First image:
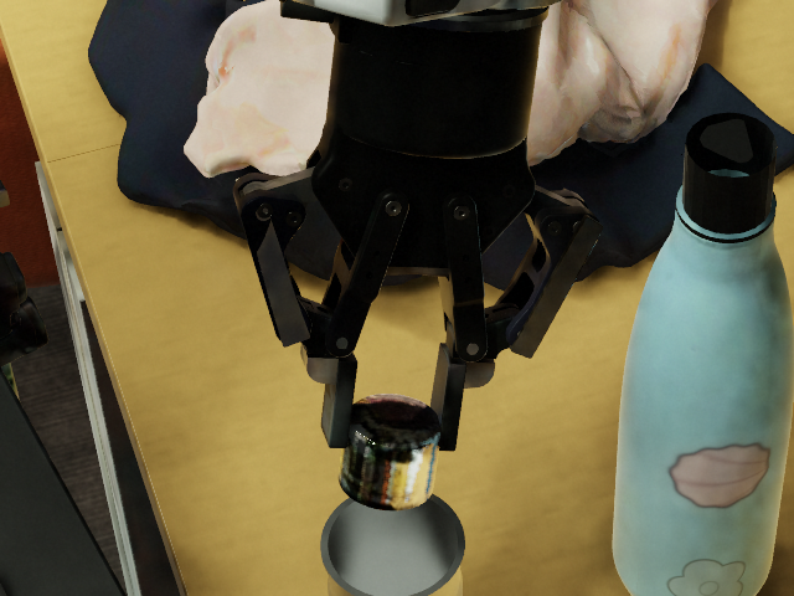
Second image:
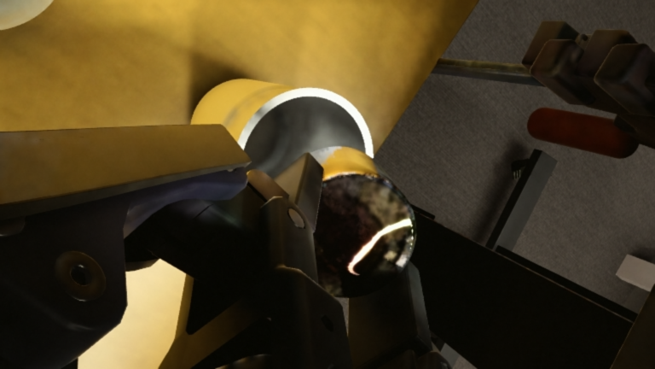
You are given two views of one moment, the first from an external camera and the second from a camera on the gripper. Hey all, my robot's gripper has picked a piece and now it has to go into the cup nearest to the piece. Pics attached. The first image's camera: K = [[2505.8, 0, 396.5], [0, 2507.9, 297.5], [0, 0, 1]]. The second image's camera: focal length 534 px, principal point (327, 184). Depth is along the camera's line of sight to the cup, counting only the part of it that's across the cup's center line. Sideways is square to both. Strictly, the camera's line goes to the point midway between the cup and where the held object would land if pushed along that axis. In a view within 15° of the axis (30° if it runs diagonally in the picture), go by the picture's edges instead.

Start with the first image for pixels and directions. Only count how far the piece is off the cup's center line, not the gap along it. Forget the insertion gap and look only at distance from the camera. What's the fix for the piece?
Move it toward the camera.
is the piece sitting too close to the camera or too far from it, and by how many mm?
too far from the camera, 6.3 mm
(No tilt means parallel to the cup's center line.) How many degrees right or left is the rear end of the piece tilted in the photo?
9° right.
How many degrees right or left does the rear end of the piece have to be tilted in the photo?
9° left.
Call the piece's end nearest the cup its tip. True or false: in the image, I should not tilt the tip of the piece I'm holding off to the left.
True
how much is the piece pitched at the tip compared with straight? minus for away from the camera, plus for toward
+18°
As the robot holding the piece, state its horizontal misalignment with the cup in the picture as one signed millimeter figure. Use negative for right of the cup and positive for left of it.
+1.3 mm
